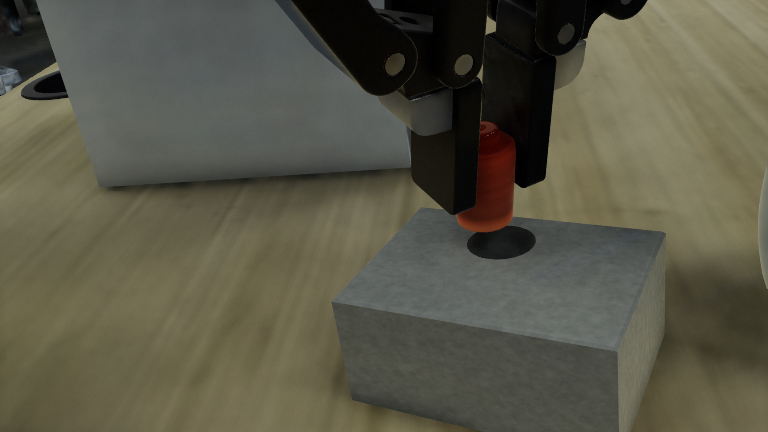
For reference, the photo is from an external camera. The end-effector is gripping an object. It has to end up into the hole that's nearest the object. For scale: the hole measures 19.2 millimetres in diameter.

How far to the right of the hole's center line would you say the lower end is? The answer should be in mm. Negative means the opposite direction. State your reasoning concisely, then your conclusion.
Lower end at [484, 218], hole at [501, 241]
Gap along the axis ≈ 5.6 mm
Pushed straight in, it lands at [486, 235]
Its miss has a component of 13.7 px to the left
Scale that way ≈ 3.56 px/mm
Offset = 13.7 / 3.56 = 3.8 mm
=> -3.8
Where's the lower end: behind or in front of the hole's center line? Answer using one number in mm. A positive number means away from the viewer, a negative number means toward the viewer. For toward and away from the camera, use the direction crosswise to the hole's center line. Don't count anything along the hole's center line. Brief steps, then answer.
Lower end at [484, 218], hole at [501, 241]
Gap along the axis ≈ 5.6 mm
Pushed straight in, it lands at [486, 235]
Its miss has a component of 7.7 px away from the viewer
Scale that way ≈ 1.72 px/mm
Offset = 7.7 / 1.72 = 4.5 mm
=> +4.5
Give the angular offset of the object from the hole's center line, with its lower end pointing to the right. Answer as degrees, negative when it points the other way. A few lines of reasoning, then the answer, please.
Lower end at [484, 218]
20 mm back along its center line: [480, 155]
If it were straight, that would be at [478, 153]
The difference has a component of 2.1 px to the right
At about 3.72 px/mm, that's 2.1 / 3.72 = 0.6 mm
Its back end leans asin(0.6 / 20) = 2° that way, so its lower end points to the left
=> -2
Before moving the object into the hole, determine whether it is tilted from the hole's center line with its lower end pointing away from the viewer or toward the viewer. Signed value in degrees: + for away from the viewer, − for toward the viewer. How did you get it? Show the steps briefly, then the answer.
Lower end at [484, 218]
20 mm back along its center line: [480, 155]
If it were straight, that would be at [478, 153]
The difference has a component of 1.8 px toward the viewer
At about 1.44 px/mm, that's 1.8 / 1.44 = 1.2 mm
Its back end leans asin(1.2 / 20) = 3° that way, so its lower end points away from the viewer
=> +3
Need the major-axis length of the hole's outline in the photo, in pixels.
69 px
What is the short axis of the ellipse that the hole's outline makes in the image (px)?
33 px
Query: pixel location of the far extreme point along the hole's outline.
[499, 225]
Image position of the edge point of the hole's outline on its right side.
[535, 238]
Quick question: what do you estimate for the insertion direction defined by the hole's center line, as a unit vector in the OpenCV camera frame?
[0.15, 0.88, 0.45]
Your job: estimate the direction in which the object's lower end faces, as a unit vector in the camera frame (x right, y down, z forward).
[0.12, 0.85, 0.50]
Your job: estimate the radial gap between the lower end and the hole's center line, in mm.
5.9 mm
